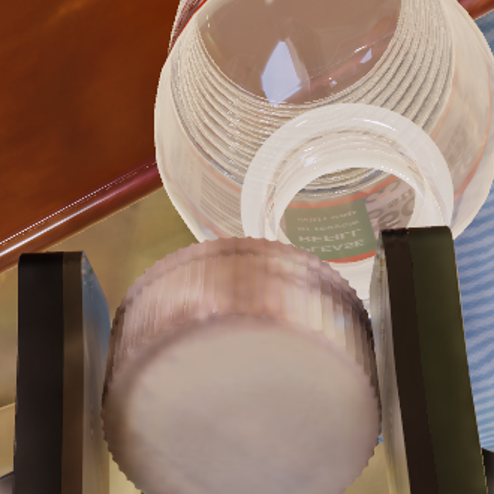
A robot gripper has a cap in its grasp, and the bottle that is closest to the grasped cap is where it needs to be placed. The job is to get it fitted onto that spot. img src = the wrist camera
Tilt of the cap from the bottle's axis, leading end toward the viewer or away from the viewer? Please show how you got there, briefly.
Leading end at (240, 346)
10 mm back along its center line: (240, 400)
If it were straight, that would be at (240, 388)
The difference has a component of 11.4 px away from the viewer
At about 8.09 px/mm, that's 11.4 / 8.09 = 1.4 mm
Its rear end leans asin(1.4 / 10) = 8° that way, so its leading end points toward the viewer
Answer: toward

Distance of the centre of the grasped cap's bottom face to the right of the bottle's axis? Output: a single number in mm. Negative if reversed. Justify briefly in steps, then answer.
Leading end at (240, 346), bottle at (354, 241)
Gap along the axis ≈ 31.1 mm
Pushed straight on, it lands at (239, 246)
Its miss has a component of 114.6 px to the left
Scale that way ≈ 7.12 px/mm
Offset = 114.6 / 7.12 = 16.1 mm
Answer: -16.1
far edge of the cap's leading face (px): (258, 446)
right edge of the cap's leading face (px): (372, 332)
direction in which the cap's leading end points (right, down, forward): [0.06, -0.53, 0.85]
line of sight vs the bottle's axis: 23 deg
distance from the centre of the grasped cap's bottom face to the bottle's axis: 16.2 mm
